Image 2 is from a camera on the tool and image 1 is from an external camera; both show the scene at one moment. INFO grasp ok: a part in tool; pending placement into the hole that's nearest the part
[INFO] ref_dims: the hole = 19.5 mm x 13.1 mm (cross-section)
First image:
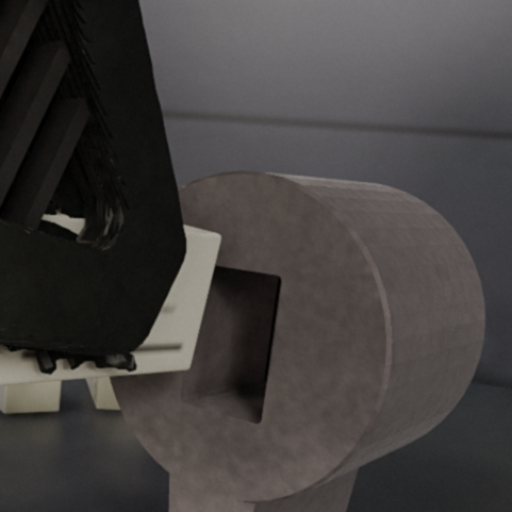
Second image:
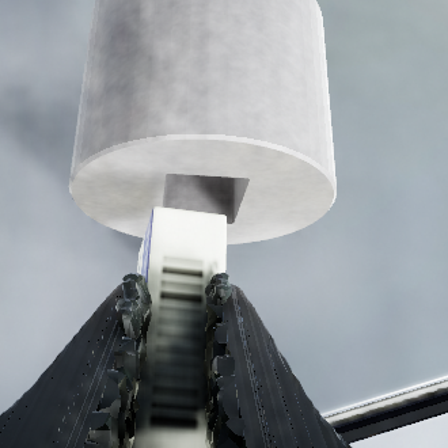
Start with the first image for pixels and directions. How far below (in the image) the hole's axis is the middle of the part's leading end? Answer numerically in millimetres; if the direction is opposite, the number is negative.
-7.2
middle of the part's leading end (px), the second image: [180, 233]
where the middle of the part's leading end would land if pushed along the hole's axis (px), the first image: [210, 290]
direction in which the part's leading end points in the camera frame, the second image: [0.04, -0.83, 0.55]
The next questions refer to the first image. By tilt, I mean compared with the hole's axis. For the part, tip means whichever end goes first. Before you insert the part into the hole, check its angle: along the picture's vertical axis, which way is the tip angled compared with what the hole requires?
Down
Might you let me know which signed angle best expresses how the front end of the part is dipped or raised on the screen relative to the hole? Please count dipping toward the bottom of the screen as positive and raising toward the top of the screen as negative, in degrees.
+4°
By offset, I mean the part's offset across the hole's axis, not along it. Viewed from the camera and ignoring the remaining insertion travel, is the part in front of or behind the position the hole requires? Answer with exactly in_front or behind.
behind
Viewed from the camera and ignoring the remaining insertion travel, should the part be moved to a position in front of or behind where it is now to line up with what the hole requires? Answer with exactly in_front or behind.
in_front
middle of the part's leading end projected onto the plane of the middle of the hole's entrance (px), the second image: [182, 183]
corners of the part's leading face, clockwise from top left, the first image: [155, 217], [224, 234], [191, 371], [127, 346]
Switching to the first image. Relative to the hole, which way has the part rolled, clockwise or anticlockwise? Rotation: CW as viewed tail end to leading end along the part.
clockwise
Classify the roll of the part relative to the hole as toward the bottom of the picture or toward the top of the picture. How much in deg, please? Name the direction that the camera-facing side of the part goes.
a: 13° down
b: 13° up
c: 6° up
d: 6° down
d
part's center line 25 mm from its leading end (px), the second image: [169, 409]
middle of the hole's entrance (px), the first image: [227, 342]
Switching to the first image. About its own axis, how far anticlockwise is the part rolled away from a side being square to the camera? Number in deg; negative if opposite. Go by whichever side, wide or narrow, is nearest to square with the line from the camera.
-13
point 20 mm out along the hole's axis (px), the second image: [199, 322]
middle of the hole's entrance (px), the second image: [202, 200]
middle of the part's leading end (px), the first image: [173, 293]
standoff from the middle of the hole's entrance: 8.4 mm
